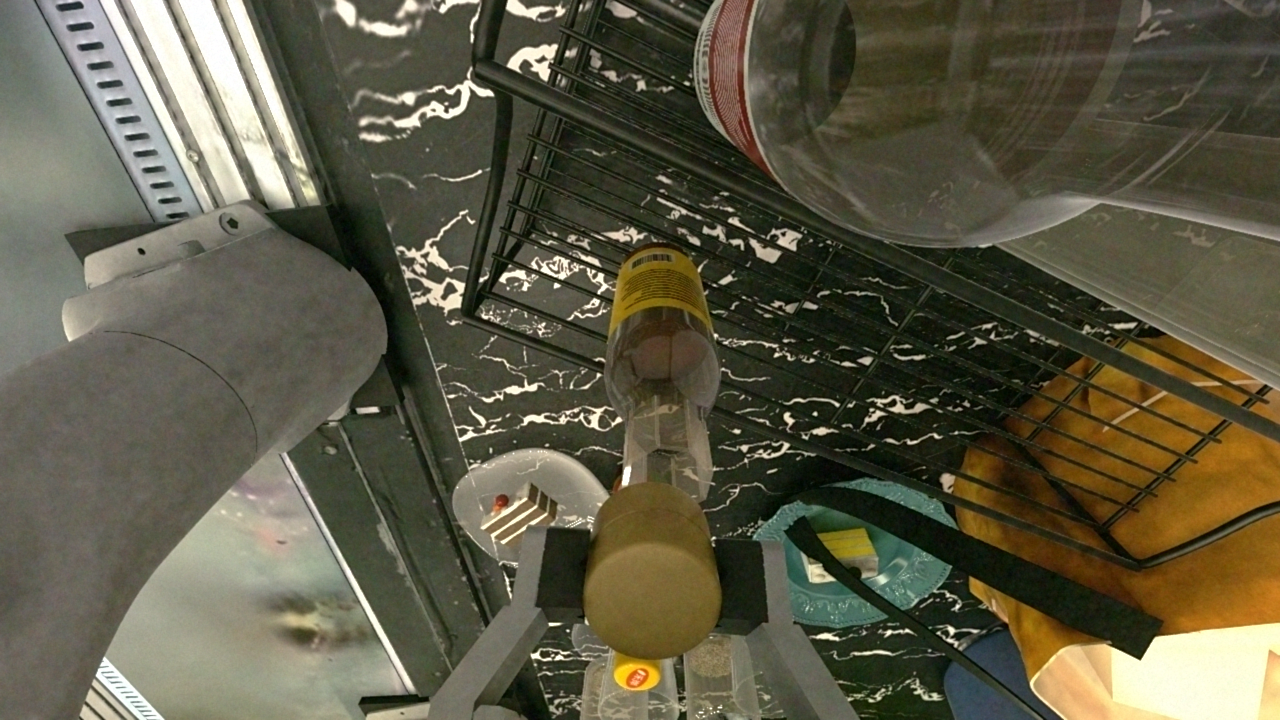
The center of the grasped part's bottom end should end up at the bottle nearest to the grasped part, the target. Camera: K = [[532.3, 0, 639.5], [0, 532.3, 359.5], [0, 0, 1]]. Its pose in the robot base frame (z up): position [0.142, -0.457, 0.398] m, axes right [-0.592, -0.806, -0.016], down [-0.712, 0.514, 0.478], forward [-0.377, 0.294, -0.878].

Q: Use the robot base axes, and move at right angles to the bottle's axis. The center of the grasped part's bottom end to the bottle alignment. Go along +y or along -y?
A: -y
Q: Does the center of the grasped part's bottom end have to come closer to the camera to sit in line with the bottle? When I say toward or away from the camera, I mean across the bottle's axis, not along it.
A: Yes
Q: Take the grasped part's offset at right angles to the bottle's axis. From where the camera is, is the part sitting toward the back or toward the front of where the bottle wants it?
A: back
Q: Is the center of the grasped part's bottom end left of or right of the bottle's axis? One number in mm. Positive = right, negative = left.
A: -5
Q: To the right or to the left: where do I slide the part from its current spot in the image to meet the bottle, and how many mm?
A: To the right, 5 mm
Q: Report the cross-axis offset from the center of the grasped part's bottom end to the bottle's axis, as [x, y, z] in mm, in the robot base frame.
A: [5.7, -9.4, 0.0]
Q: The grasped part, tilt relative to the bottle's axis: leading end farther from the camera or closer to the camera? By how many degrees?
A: Farther, 14°
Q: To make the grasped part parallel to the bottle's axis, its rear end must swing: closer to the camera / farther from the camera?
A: Farther
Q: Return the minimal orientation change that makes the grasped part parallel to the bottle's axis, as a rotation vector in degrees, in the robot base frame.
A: [-9, -11, 0]
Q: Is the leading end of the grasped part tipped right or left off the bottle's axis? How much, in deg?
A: Left, 1°
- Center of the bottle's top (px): (666, 480)
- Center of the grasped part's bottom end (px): (650, 533)
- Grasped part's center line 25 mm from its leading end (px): (652, 601)
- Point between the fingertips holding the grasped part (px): (652, 534)
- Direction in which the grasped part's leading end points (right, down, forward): [0.00, -0.25, 0.97]
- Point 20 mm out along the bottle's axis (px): (669, 540)
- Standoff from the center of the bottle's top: 8 mm
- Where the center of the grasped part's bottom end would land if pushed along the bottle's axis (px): (650, 509)
